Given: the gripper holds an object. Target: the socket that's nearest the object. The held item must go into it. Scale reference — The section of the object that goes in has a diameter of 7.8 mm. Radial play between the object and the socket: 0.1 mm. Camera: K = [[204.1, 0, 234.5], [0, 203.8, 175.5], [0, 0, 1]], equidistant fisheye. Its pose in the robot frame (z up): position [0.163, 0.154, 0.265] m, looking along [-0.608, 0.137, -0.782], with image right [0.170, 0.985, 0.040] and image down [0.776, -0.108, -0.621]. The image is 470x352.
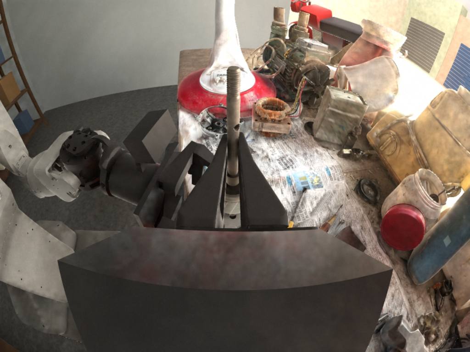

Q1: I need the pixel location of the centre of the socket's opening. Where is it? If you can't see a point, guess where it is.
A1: x=232, y=215
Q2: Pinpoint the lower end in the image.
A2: x=232, y=213
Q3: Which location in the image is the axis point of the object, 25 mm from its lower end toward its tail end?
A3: x=232, y=202
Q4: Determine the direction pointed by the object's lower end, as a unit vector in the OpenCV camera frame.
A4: [-0.01, 0.60, 0.80]
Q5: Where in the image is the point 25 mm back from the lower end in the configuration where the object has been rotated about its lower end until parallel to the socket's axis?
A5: x=233, y=202
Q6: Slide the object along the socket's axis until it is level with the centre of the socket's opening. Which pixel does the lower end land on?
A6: x=232, y=214
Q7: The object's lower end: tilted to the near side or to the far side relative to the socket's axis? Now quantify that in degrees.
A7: 1° to the far side
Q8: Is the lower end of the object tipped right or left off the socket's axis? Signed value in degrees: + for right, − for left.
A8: 2
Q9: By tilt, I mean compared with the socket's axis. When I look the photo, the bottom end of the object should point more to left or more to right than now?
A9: left
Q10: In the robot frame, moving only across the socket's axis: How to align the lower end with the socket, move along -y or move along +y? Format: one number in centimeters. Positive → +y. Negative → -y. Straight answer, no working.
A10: 0.00
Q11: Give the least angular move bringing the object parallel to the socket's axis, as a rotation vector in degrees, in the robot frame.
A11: [-2, -1, 0]
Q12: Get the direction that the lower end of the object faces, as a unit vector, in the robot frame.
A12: [-0.02, 0.03, -1.00]
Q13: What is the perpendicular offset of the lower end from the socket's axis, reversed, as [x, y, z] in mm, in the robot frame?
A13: [2.0, 0.0, 0.0]
